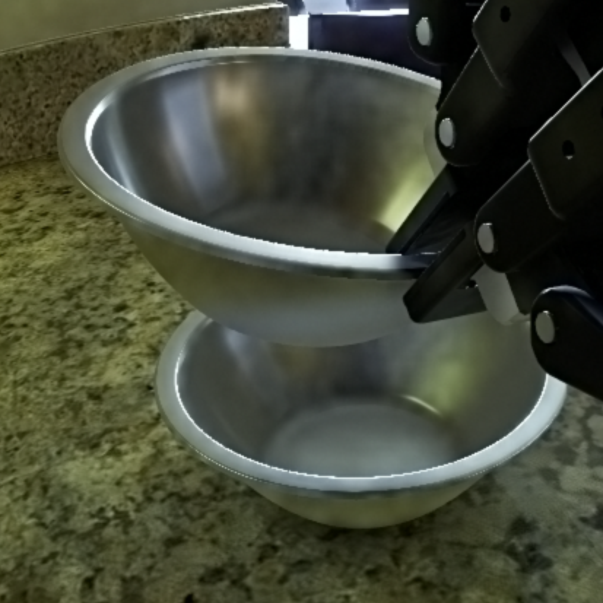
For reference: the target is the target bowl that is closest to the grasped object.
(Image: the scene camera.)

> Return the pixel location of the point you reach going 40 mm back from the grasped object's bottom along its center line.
(318, 154)

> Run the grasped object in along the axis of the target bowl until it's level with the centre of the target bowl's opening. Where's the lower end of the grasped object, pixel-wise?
(305, 364)

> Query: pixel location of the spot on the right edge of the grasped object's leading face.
(418, 284)

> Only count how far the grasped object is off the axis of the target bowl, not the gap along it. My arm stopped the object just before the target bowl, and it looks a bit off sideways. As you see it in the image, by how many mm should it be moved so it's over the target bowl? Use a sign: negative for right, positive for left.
-19 mm

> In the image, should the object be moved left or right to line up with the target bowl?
Right

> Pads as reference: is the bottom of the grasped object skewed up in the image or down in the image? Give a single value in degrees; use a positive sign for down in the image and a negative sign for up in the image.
+30.1

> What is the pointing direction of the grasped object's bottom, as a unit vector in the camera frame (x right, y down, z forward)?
[-0.22, 0.68, 0.70]

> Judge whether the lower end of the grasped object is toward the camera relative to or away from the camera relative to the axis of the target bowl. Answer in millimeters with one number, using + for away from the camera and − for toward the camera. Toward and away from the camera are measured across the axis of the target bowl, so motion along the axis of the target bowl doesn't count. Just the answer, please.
-7

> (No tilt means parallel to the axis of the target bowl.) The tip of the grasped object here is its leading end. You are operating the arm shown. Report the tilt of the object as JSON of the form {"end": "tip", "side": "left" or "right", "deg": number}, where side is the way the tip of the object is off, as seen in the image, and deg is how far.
{"end": "tip", "side": "left", "deg": 10.6}

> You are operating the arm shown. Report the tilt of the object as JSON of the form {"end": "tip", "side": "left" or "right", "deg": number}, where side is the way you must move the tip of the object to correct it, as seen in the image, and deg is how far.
{"end": "tip", "side": "right", "deg": 10.6}

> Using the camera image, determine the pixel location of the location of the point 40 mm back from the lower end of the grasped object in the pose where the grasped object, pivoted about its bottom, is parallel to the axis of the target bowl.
(292, 146)

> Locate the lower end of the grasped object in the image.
(299, 271)

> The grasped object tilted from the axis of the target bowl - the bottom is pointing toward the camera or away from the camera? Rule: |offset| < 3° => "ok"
away

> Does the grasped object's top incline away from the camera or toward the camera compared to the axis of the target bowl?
toward

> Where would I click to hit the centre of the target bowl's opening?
(360, 349)
